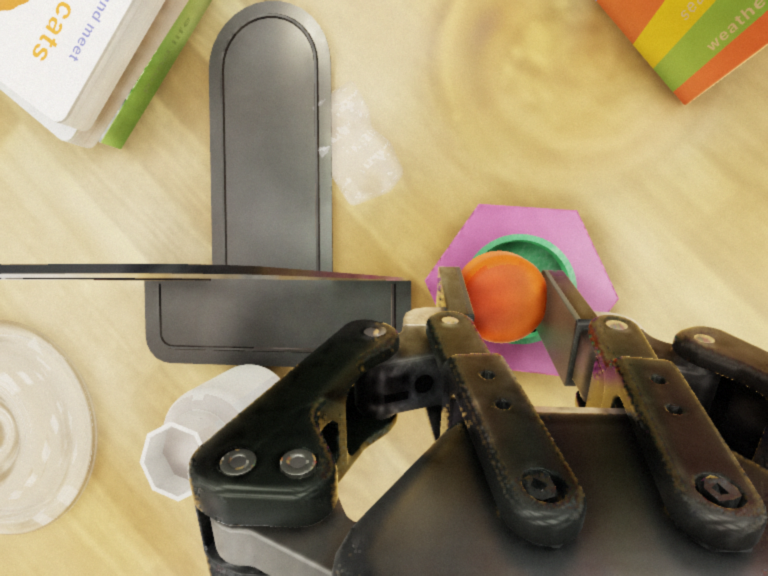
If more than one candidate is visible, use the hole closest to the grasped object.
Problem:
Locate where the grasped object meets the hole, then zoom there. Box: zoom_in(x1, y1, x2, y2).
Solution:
zoom_in(330, 160, 620, 450)
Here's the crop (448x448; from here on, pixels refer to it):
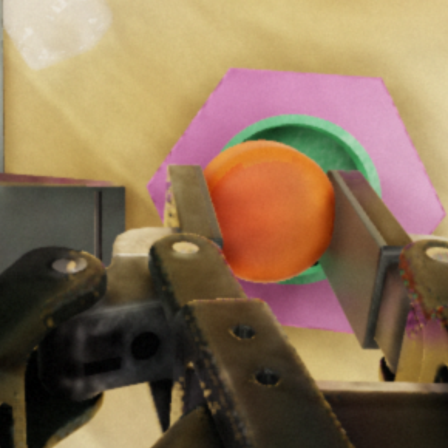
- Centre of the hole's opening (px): (291, 199)
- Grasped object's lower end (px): (257, 205)
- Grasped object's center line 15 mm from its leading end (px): (273, 221)
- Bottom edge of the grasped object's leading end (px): (253, 268)
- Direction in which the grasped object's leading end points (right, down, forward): [0.00, -0.22, 0.98]
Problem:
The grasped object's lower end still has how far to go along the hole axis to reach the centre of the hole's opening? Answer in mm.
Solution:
Hard to tell when looking along the axis: about 0 to 11 mm. A look from the side would settle it.
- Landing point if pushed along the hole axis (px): (255, 203)
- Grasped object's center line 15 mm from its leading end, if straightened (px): (260, 209)
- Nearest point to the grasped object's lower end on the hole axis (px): (295, 201)
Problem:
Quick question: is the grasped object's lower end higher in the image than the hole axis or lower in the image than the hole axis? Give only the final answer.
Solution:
Lower
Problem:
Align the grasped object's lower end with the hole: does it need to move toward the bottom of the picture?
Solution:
No
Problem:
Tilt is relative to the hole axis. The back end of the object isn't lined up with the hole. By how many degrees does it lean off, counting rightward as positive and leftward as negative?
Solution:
+10°
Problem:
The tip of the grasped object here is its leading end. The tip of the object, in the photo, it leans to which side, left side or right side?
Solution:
left
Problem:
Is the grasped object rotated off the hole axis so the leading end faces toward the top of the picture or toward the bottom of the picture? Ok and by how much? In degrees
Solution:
Up, 10°
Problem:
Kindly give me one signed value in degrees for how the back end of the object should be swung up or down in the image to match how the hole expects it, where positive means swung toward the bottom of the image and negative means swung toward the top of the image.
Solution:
-10°
